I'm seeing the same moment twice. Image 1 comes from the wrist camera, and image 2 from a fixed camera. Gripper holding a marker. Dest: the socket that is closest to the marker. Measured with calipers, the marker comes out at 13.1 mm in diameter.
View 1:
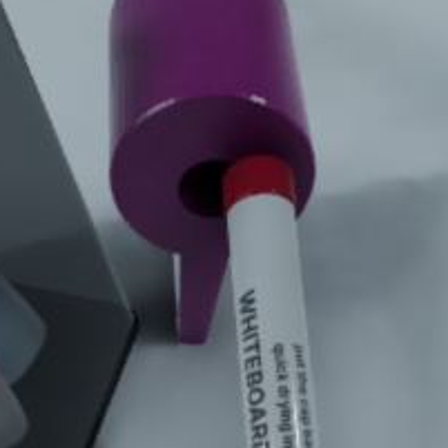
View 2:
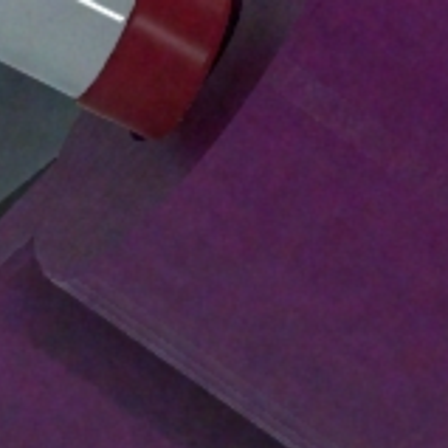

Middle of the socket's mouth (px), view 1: [214, 190]
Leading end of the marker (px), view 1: [256, 178]
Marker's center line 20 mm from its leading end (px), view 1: [266, 278]
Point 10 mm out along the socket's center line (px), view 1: [218, 232]
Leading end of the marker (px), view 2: [194, 66]
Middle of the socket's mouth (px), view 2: [185, 66]
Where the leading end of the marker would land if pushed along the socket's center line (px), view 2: [214, 80]
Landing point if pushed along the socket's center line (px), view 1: [255, 170]

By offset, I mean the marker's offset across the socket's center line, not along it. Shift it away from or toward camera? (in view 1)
Away

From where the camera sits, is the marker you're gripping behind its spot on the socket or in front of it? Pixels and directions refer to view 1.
In front

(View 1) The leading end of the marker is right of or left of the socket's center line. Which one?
Right

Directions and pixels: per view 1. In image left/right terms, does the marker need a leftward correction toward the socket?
Yes

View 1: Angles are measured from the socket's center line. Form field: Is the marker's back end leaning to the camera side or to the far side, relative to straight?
The back end leans 11° to the far side.

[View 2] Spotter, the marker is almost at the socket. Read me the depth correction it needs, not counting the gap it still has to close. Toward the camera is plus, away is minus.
-9.0 mm

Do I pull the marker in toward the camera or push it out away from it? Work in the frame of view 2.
Push it out away from the camera, 9.0 mm.
